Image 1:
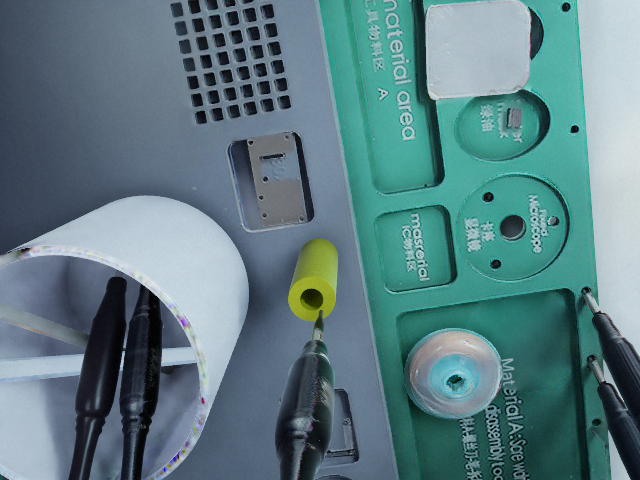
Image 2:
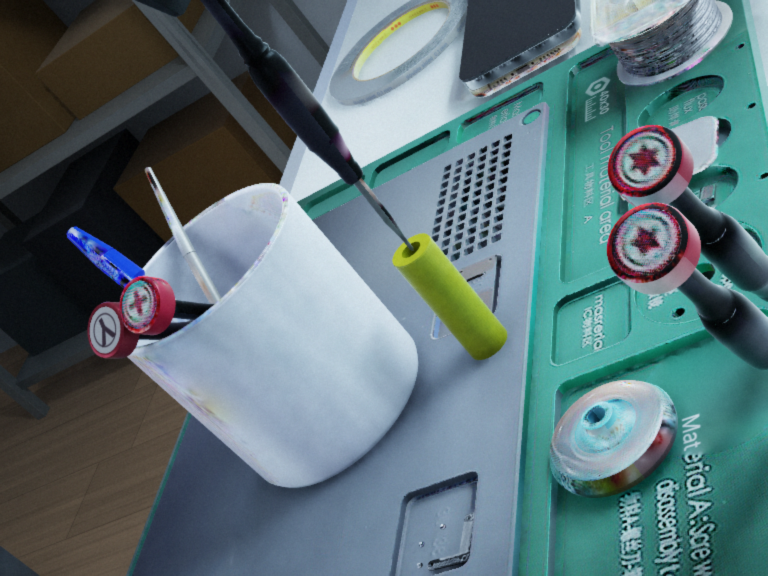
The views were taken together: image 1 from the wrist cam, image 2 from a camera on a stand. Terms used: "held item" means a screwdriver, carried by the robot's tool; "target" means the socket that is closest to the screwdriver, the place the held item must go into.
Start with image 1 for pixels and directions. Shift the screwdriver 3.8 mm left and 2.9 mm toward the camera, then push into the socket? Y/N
No. Swing the screwdriver's tail end 2 degrees away from the camera, pivoting on its leading end. Then make that move, and push it straight in.
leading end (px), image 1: (321, 310)
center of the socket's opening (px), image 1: (311, 299)
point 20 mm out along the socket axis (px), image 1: (308, 321)
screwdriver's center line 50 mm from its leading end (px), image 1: (312, 372)
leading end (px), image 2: (413, 250)
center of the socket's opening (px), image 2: (410, 249)
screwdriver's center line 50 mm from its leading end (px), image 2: (328, 143)
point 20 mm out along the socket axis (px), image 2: (377, 210)
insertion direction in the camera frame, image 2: [0.58, 0.67, 0.47]
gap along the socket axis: 1.5 mm
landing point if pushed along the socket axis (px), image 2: (415, 253)
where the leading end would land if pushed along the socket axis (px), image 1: (321, 308)
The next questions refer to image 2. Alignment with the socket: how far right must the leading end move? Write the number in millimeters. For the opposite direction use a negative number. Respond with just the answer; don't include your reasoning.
-0.4
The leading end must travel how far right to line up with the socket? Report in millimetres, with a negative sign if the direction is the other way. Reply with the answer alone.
-0.4
